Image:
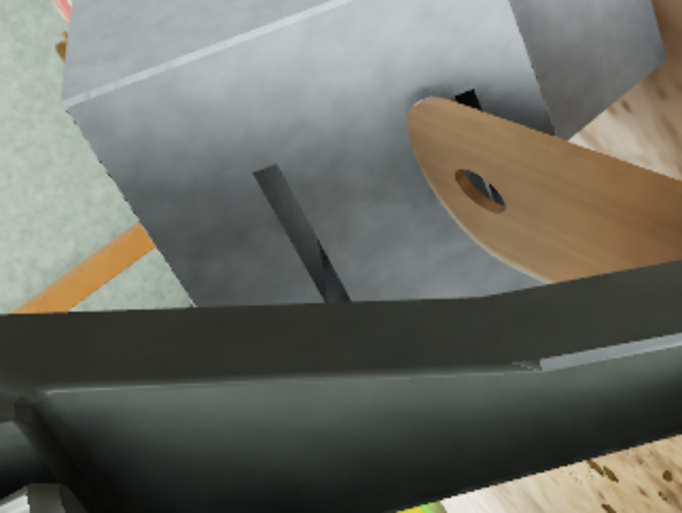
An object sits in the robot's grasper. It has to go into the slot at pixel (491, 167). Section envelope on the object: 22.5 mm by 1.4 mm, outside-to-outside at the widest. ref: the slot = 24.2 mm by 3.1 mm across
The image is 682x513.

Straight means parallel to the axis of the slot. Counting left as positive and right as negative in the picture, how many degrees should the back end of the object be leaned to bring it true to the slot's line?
27°
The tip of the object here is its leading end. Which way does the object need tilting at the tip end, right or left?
Right
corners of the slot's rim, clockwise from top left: (449, 97), (473, 88), (530, 231), (508, 240)
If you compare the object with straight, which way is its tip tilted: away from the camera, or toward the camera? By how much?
Away from the camera, 12 degrees
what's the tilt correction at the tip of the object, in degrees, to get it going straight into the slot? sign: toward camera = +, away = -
+12°
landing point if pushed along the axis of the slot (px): (419, 150)
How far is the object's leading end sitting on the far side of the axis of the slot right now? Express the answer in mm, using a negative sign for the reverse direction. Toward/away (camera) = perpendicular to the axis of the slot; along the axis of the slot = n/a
-6.0
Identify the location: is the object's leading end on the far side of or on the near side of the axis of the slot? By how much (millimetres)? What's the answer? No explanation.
near side, 6.0 mm
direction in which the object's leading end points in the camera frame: [-0.63, -0.21, 0.75]
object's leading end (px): (423, 161)
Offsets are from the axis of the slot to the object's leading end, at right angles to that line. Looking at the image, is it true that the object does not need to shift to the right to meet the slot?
No
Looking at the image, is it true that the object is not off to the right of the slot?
Yes
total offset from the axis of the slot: 9.7 mm
